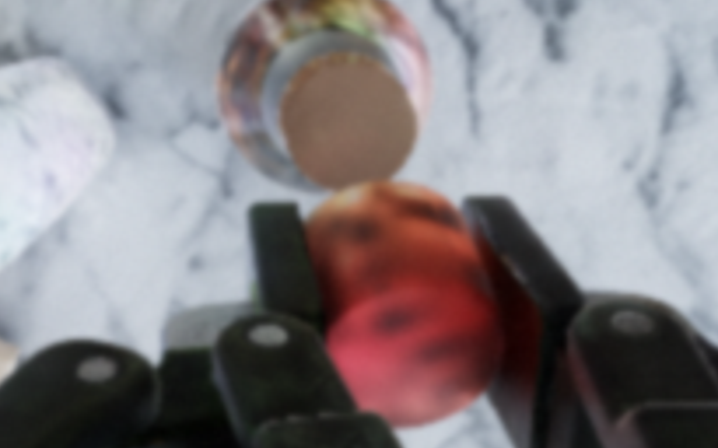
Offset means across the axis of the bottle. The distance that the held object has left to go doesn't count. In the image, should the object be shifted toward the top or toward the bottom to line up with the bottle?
Toward the top

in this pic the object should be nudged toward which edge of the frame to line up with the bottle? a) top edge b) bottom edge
a

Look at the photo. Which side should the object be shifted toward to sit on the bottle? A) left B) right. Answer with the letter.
A

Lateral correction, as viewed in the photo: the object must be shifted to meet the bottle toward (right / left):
Left

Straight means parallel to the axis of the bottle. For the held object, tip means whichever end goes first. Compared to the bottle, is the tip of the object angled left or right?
Left.

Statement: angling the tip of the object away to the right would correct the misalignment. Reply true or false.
true

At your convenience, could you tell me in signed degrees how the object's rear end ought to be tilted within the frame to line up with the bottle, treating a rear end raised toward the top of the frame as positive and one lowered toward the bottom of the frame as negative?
+24.3°

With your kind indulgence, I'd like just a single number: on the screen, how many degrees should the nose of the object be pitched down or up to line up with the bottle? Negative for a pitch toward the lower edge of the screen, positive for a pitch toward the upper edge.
-24.3°
